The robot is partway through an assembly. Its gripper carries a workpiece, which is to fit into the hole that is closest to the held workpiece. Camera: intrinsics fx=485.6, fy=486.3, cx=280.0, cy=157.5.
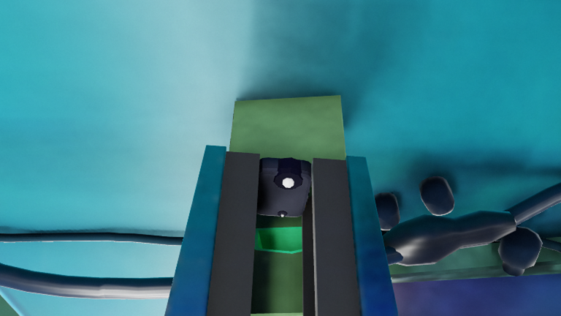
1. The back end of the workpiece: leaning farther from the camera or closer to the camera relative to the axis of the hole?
Closer

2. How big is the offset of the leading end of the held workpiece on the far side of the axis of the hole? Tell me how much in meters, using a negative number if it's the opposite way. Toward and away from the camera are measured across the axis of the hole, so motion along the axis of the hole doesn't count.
0.005

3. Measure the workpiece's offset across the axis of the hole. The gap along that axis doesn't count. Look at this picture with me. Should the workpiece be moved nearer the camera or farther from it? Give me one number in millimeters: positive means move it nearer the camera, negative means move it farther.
+5 mm

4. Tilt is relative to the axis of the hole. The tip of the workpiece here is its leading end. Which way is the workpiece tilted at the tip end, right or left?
Left
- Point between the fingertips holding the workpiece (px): (282, 189)
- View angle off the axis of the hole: 32°
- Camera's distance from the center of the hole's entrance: 12.5 cm
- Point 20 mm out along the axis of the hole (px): (279, 192)
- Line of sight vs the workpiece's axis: 34°
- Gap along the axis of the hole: 0.005 m
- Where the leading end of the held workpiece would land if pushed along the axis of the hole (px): (280, 223)
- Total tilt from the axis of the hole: 11°
